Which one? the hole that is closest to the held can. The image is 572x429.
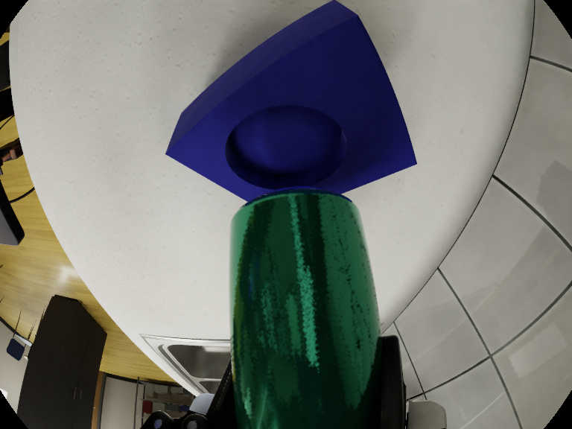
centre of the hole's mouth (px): (286, 155)
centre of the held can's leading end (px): (294, 214)
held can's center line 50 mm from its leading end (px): (305, 328)
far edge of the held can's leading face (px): (295, 233)
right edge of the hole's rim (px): (346, 151)
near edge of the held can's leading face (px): (292, 184)
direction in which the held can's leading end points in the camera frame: [-0.07, -0.89, 0.45]
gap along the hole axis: 26.4 mm
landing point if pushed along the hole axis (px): (290, 169)
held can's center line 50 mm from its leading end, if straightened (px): (303, 329)
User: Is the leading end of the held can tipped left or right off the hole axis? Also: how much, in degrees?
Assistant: left, 1°
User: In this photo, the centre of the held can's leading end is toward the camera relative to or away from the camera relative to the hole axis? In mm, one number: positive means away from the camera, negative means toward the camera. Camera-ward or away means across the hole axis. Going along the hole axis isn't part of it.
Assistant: 10.6
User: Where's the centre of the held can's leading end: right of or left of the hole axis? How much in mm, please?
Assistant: right, 1.6 mm
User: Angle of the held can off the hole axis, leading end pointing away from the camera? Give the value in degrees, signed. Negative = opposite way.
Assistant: -2
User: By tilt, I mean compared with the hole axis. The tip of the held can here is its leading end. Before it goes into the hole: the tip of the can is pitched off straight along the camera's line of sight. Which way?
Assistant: Toward the lens
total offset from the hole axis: 10.7 mm
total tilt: 2°
